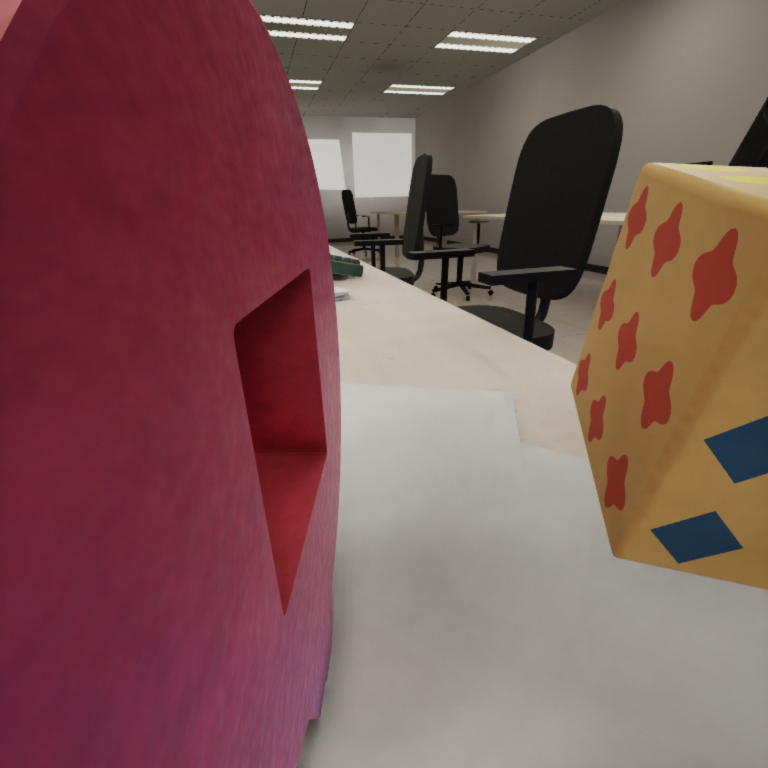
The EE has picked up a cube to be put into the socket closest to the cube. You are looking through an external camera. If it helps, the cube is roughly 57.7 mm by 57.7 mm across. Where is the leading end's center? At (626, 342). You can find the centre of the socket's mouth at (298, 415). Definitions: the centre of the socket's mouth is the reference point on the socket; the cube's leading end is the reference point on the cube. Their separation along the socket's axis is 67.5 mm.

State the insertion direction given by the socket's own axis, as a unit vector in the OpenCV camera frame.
[-1.00, 0.02, 0.02]
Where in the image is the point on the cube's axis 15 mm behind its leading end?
(713, 352)
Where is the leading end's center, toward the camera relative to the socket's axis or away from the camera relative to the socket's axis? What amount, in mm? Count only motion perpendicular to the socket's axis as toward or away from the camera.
13.4 mm toward
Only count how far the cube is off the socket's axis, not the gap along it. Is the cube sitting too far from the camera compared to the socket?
No
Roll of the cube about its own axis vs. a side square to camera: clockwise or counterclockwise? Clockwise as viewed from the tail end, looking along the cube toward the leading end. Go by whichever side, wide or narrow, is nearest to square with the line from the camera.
counterclockwise
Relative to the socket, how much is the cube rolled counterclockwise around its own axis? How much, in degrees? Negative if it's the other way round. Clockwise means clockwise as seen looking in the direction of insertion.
+9
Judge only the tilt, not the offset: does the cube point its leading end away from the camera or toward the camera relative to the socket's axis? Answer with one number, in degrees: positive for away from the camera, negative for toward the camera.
+10
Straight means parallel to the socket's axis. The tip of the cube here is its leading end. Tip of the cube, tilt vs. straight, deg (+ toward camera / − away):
-10°
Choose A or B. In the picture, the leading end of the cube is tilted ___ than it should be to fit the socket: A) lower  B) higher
B
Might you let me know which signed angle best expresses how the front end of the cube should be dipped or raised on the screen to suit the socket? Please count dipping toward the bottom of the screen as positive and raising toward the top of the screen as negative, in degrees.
+10°
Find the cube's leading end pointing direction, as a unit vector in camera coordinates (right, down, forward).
[-0.97, -0.15, 0.19]
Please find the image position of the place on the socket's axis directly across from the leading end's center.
(594, 410)
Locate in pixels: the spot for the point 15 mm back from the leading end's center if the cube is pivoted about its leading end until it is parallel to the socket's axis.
(705, 340)
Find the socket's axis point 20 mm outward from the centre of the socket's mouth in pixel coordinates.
(385, 414)
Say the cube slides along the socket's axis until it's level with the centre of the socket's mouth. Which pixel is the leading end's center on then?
(282, 348)
